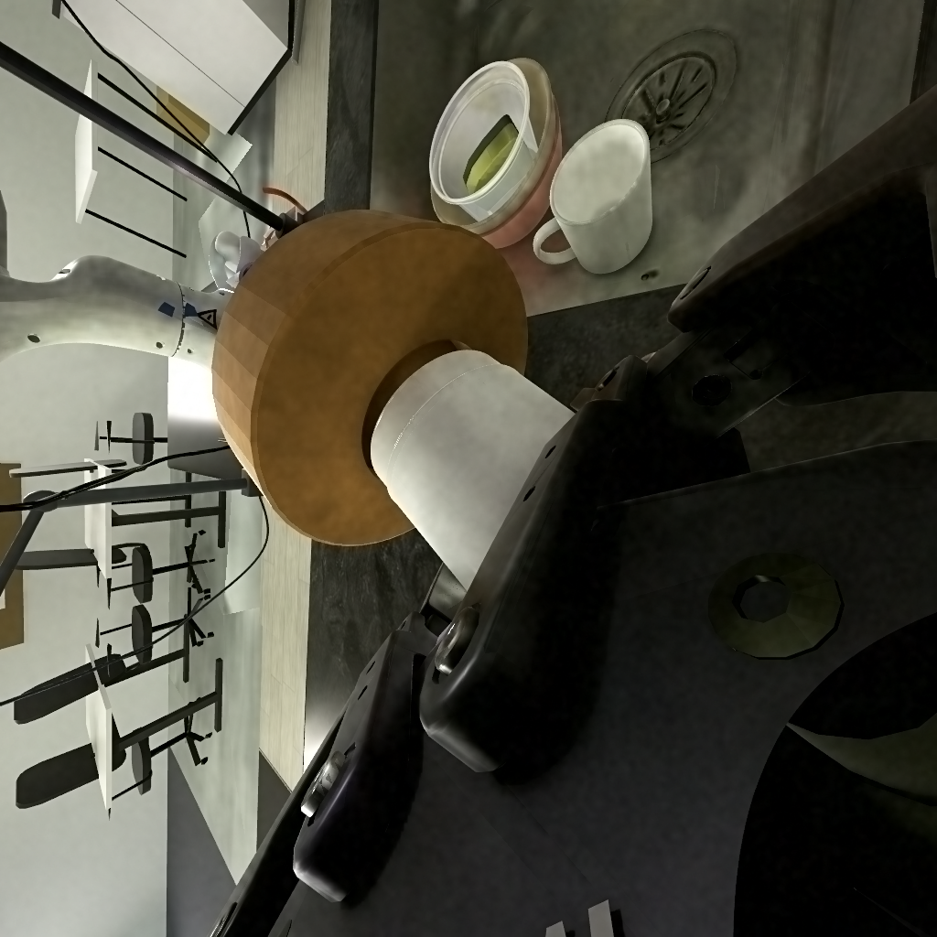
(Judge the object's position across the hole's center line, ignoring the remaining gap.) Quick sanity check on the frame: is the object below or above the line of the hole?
Above
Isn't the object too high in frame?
Yes
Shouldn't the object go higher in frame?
No
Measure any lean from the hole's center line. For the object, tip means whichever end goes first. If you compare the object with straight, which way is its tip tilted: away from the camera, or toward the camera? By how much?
Toward the camera, 4 degrees
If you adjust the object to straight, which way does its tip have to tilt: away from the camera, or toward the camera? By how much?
Away from the camera, 4 degrees
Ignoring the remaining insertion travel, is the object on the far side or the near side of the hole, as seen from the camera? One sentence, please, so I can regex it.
It is on the near side.
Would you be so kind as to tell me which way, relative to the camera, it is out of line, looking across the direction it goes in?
Toward the camera
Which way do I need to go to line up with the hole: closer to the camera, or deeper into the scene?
Deeper into the scene.
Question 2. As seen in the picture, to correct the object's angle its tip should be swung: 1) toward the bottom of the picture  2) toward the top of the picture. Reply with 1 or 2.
1
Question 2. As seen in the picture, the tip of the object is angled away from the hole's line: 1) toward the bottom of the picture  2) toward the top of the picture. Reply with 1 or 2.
2
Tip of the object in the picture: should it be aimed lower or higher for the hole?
lower
